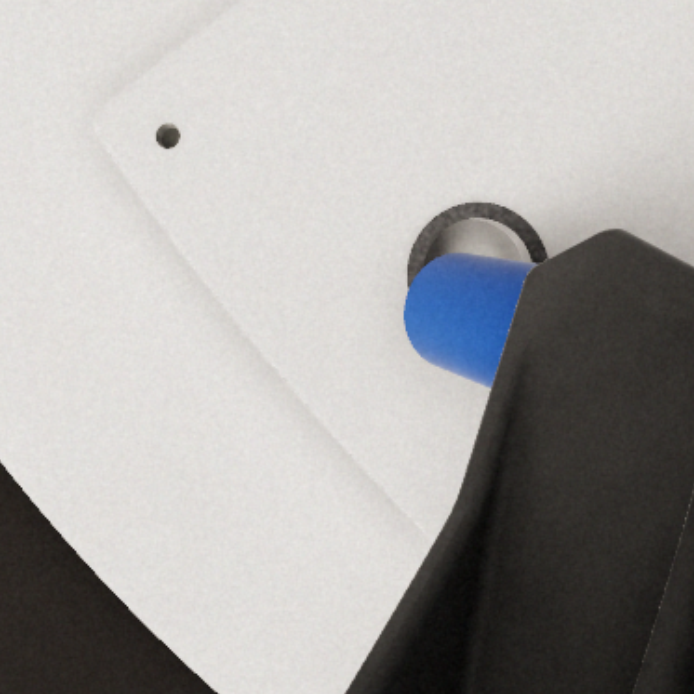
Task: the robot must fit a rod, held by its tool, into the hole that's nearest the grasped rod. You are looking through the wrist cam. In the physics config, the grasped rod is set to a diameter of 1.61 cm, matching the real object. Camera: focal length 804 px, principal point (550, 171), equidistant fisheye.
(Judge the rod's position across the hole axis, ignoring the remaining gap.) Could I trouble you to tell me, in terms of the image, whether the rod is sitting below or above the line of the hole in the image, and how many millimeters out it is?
Below, 5 mm
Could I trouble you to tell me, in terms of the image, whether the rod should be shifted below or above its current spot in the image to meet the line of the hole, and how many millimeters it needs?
Above, 5 mm
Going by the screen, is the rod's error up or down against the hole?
The error is down on the screen.
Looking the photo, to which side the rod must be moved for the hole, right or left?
Right
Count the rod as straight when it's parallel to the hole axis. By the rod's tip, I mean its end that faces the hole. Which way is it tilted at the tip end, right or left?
left
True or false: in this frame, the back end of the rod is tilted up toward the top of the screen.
False
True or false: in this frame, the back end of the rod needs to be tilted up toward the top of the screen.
True
